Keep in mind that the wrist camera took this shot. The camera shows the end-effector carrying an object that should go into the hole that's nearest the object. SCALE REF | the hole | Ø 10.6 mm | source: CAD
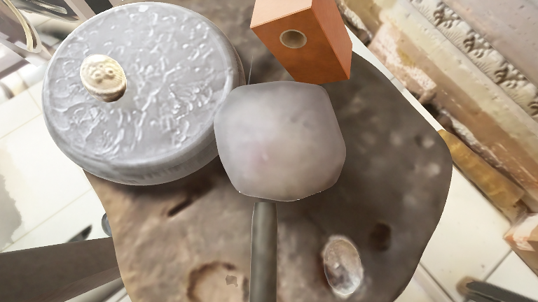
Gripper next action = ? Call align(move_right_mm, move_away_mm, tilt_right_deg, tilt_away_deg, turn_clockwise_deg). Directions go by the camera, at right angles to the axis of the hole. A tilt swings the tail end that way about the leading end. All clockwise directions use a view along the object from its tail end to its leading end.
align(0.4, -1.6, -8, 0, 0)
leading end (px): (265, 203)
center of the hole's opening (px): (293, 39)
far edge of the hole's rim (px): (291, 47)
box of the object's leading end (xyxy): [254, 202, 276, 203]
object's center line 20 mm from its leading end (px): (264, 258)
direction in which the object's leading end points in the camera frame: [0.02, -0.97, 0.26]
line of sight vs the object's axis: 87 degrees
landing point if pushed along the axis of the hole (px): (291, 41)
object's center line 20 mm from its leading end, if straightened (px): (256, 257)
